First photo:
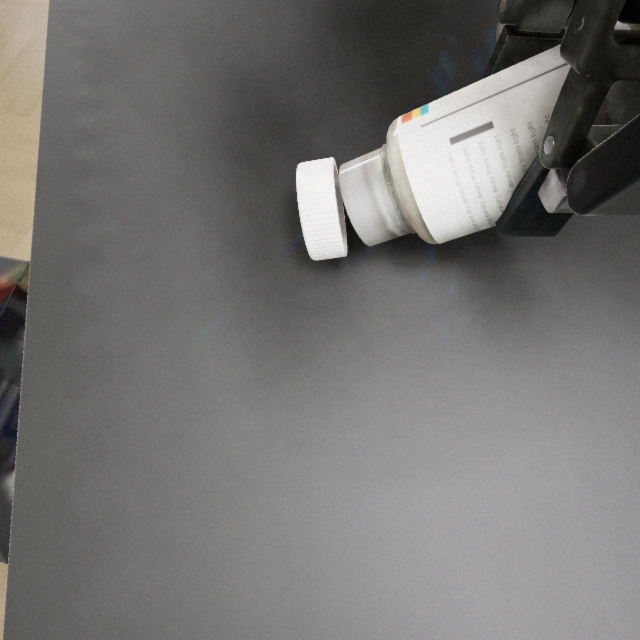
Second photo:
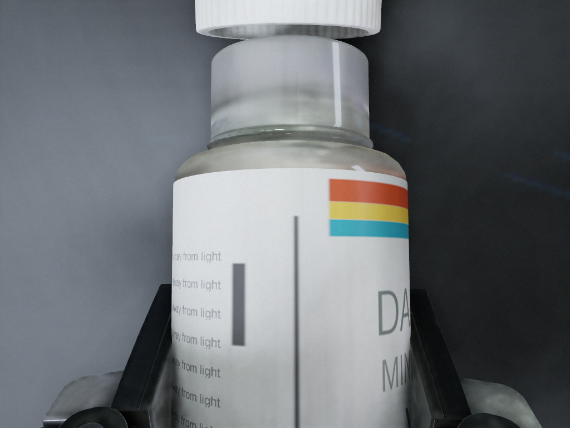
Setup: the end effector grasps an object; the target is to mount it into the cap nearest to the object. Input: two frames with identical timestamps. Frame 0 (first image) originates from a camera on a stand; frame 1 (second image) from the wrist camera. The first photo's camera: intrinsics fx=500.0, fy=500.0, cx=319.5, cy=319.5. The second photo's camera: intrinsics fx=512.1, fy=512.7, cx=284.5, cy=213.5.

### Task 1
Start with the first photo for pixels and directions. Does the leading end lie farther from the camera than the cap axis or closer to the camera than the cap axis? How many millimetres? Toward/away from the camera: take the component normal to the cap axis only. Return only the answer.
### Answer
farther, 0.8 mm
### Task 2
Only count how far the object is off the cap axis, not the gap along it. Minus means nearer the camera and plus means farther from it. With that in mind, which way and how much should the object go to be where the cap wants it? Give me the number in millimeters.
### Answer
-0.8 mm
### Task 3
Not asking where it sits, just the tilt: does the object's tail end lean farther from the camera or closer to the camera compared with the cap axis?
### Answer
closer
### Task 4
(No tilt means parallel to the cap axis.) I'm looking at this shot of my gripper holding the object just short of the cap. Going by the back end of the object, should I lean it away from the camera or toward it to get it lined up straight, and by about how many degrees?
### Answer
Away from the camera, 15°
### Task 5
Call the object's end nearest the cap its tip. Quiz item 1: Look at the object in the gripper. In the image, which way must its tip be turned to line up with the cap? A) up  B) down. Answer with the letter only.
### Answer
A
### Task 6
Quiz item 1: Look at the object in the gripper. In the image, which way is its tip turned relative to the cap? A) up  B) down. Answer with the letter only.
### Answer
B
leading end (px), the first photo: [358, 205]
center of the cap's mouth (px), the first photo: [340, 207]
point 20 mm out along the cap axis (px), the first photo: [389, 200]
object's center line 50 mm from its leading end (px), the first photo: [481, 157]
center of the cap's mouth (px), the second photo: [288, 33]
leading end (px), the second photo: [289, 67]
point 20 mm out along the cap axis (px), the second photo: [288, 125]
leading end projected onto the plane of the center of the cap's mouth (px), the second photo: [289, 33]
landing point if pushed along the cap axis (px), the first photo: [340, 208]
